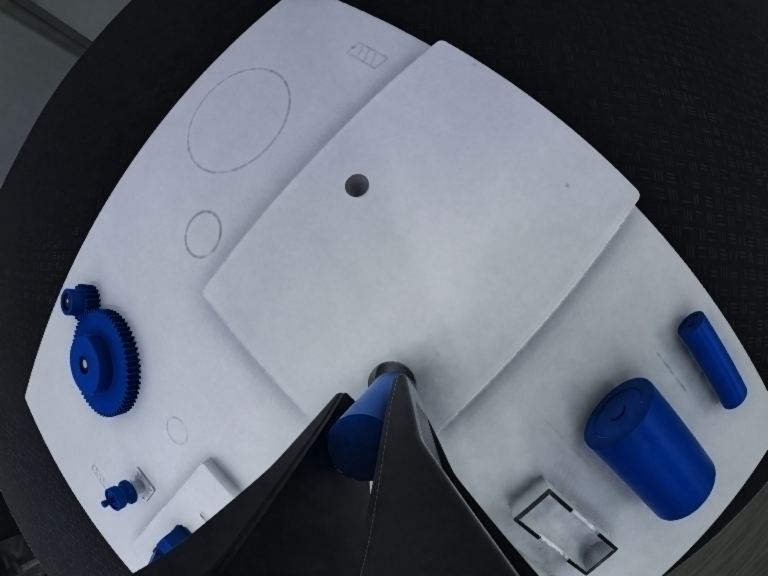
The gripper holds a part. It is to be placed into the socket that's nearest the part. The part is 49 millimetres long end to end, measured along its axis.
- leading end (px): (394, 393)
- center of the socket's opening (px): (391, 385)
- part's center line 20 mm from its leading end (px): (384, 410)
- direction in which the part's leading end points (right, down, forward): [0.17, 0.04, 0.98]
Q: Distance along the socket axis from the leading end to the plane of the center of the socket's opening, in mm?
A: Hard to tell when looking along the axis: probably 0 to 14 mm. A look from the side would help.
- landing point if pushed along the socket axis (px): (395, 392)
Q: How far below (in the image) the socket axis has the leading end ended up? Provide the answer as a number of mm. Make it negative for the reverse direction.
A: +2.5
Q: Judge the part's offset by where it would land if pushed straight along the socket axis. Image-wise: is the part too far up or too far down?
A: Too far down
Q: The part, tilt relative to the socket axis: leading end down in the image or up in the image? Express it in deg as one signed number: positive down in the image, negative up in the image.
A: -1.0
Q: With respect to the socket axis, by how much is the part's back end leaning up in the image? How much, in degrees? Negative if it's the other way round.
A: -1.0
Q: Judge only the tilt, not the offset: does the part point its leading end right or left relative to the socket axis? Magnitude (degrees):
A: 0.3 degrees right
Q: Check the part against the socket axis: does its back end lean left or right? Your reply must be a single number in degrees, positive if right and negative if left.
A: -0.3
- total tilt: 1.1 degrees
